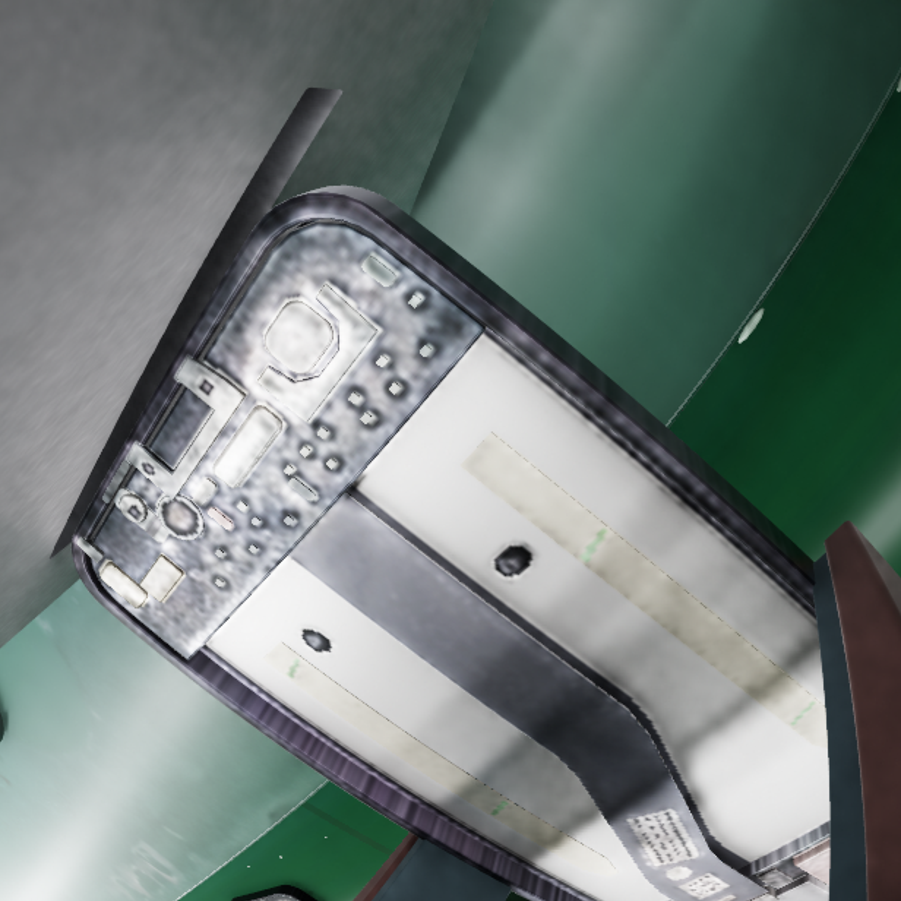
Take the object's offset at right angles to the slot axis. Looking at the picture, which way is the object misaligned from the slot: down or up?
Down
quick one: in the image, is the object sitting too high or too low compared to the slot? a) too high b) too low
b
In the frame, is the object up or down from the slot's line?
It's down from the line in the frame.
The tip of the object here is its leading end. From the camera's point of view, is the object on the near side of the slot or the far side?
The far side.
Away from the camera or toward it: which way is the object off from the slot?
away
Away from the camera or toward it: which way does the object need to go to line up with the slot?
toward
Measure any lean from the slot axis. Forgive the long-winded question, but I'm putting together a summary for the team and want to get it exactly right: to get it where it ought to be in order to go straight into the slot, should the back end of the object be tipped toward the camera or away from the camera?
Toward
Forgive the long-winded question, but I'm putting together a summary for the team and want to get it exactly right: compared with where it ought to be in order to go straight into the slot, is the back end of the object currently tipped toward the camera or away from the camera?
Away
